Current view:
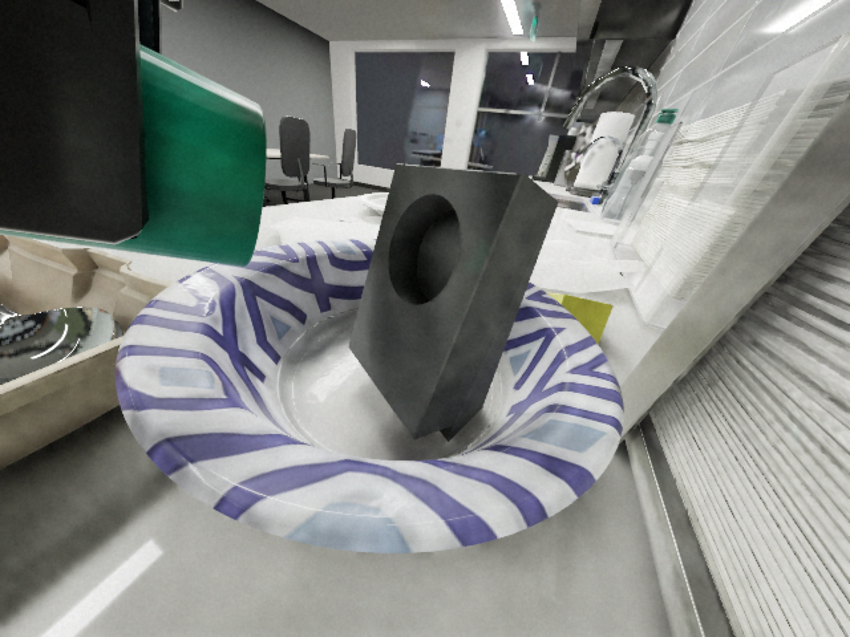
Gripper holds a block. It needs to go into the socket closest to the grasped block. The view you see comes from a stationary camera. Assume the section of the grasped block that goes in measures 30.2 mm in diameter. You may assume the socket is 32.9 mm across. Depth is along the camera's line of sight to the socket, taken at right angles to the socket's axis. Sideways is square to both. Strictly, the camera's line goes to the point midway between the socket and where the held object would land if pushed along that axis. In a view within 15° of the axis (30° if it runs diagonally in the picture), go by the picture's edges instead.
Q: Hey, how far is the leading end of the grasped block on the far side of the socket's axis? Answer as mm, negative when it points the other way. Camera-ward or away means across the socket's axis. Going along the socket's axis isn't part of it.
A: 3.7

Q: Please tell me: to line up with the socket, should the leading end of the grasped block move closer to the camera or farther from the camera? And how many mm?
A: closer, 3.7 mm

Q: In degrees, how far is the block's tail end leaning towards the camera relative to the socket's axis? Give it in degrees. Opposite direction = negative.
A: 1

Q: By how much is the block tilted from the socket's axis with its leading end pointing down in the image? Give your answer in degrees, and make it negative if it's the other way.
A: 0

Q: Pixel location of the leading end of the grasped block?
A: x=251, y=192

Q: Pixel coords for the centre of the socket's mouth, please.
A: x=418, y=251

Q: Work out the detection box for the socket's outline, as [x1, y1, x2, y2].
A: [388, 194, 460, 304]

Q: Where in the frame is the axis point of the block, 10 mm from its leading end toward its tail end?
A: x=182, y=171

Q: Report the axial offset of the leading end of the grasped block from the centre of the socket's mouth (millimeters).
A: 41.9 mm

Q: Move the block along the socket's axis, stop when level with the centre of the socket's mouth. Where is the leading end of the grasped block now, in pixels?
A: x=413, y=240

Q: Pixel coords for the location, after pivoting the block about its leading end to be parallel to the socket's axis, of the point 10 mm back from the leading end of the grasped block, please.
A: x=182, y=171
